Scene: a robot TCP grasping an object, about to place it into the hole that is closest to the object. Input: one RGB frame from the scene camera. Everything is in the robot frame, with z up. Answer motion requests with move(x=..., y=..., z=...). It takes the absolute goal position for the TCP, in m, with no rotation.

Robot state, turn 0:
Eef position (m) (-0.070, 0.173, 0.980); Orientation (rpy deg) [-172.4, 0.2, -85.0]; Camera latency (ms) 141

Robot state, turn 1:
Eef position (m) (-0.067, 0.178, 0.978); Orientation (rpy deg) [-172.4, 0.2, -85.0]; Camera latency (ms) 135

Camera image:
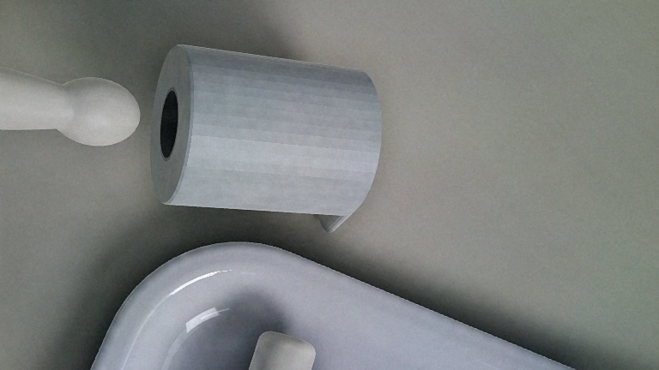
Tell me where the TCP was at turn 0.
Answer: (-0.070, 0.173, 0.980)
